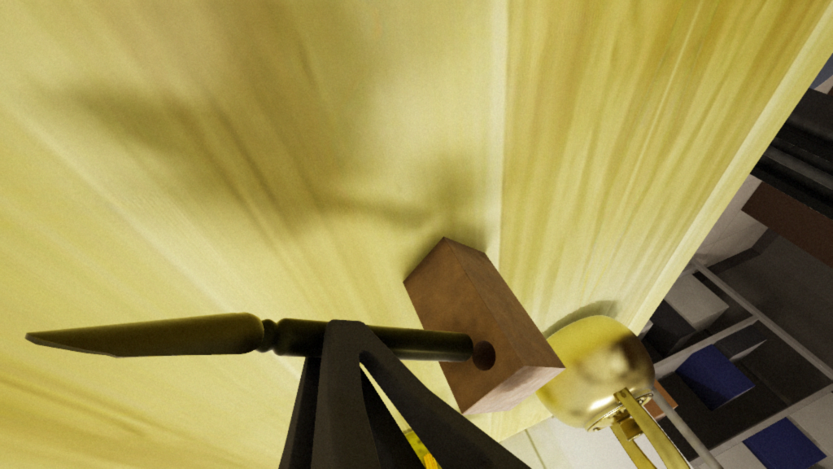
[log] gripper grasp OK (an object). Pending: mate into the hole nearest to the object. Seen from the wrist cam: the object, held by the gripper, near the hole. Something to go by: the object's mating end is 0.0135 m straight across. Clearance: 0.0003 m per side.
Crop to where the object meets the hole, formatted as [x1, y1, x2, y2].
[400, 270, 530, 400]
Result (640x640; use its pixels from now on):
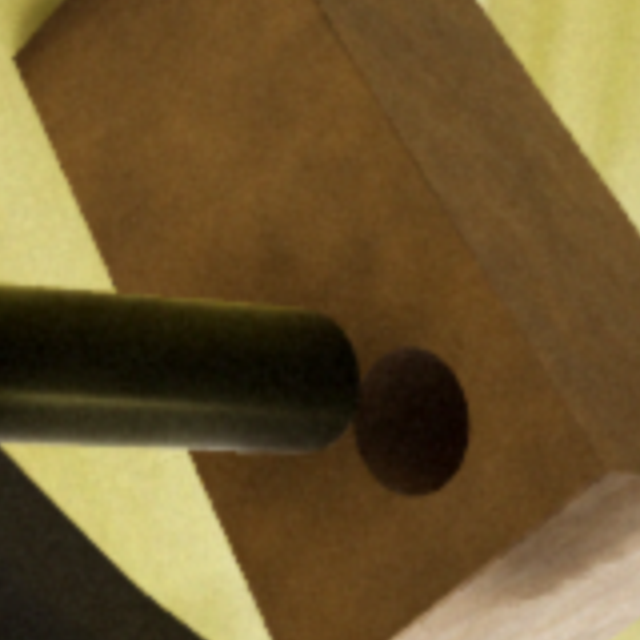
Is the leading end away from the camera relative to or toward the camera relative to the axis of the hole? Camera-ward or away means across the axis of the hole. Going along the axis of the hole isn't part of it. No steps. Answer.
away
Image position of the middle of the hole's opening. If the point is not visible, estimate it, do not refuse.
(410, 421)
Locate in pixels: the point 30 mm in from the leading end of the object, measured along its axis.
(92, 373)
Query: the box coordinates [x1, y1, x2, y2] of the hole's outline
[353, 346, 470, 497]
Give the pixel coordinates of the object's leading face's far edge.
(256, 375)
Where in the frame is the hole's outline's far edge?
(352, 415)
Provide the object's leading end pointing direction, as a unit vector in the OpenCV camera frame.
[0.72, 0.23, 0.66]
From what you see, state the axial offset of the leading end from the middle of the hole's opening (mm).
11 mm
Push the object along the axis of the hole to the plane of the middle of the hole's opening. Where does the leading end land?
(377, 387)
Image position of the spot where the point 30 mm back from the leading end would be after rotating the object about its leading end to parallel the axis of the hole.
(95, 358)
